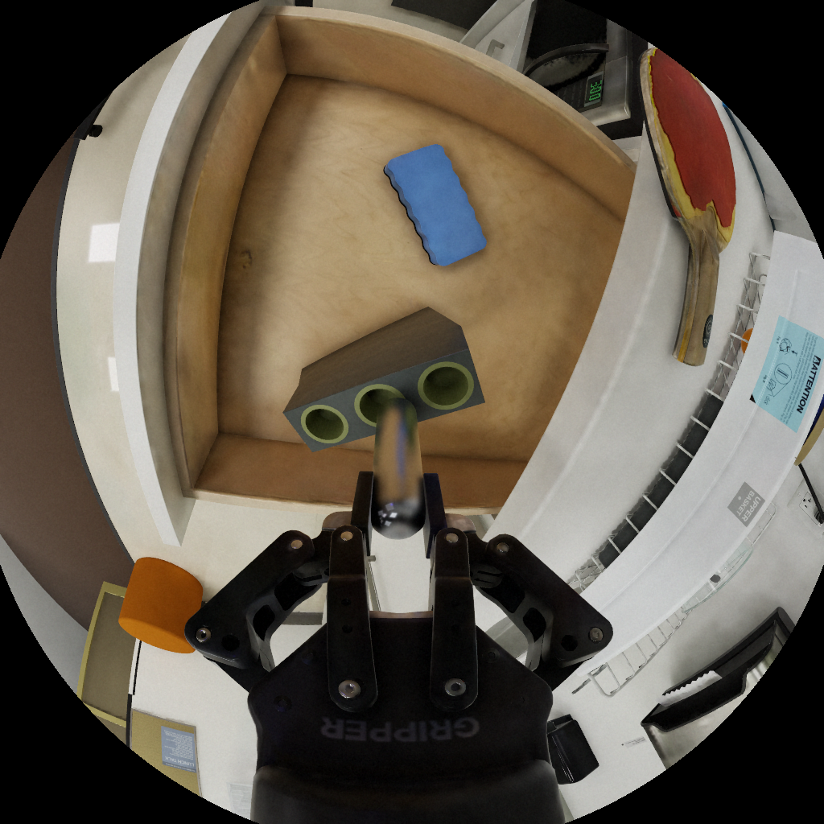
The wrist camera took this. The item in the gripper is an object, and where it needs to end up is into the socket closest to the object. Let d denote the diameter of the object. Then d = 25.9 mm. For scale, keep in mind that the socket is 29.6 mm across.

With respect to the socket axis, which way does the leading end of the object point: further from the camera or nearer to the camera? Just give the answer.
Further

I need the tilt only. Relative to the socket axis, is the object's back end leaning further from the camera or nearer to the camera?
Nearer
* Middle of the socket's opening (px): [380, 407]
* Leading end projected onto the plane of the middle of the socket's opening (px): [397, 407]
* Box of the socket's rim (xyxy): [359, 388, 402, 423]
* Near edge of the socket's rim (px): [382, 388]

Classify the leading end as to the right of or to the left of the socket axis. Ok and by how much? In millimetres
Right, 11.3 mm

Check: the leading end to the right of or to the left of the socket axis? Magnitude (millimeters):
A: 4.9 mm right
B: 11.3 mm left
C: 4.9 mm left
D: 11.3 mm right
D
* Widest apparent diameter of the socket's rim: 43 px
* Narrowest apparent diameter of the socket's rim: 35 px

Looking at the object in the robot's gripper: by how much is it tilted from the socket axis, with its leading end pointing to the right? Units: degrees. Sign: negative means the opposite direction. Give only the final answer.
-3

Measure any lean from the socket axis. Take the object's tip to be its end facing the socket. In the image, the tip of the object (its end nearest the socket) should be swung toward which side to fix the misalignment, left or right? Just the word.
right
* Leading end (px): [396, 413]
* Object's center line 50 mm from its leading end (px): [397, 464]
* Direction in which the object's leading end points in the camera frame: [-0.05, -0.54, 0.84]
